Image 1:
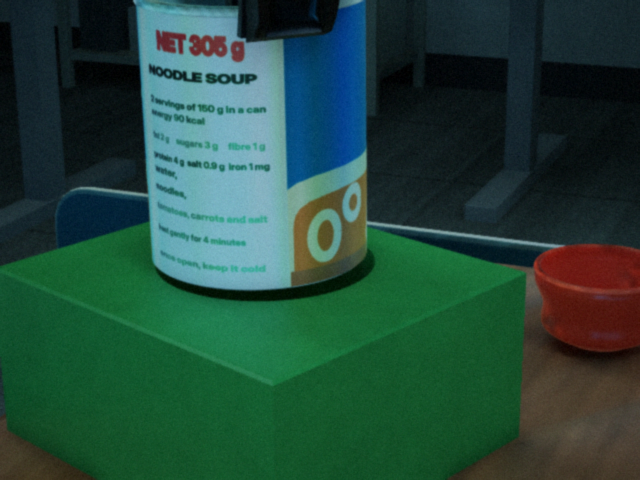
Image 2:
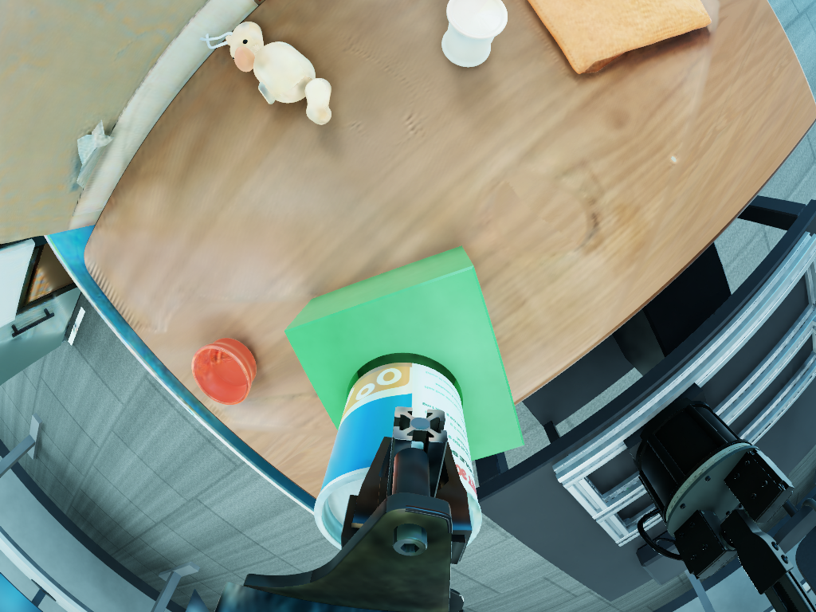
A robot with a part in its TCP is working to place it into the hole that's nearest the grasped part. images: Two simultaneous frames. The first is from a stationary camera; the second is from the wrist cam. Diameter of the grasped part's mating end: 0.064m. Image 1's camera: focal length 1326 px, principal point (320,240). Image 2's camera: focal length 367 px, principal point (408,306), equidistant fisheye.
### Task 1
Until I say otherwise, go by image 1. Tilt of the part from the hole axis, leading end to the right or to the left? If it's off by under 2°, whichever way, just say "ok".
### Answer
ok

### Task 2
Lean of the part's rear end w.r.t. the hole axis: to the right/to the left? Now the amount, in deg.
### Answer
left, 1°
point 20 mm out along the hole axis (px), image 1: (263,196)
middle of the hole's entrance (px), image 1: (265,260)
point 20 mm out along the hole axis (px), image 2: (402,427)
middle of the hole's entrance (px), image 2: (404,404)
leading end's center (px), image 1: (259,251)

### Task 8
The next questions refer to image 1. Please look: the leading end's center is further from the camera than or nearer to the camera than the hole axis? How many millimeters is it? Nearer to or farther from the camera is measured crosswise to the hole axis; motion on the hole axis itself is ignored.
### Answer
further, 4 mm
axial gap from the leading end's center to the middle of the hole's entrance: 1 mm
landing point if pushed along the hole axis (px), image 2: (404,410)
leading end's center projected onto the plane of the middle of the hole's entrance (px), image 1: (259,256)
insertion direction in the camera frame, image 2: [0.04, -0.33, 0.94]
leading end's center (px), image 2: (404,412)
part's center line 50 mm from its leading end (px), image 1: (254,87)
